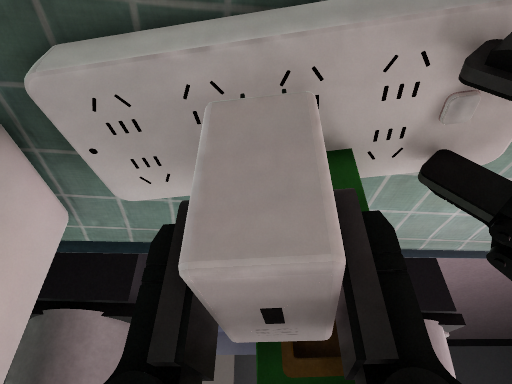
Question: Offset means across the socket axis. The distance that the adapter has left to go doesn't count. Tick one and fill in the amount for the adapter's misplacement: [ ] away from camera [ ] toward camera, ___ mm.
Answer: Toward camera, 2 mm

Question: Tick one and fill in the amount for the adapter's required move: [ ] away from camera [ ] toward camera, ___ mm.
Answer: Away from camera, 2 mm

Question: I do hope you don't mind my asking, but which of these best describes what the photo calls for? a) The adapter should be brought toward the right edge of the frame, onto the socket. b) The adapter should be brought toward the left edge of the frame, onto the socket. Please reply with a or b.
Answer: a
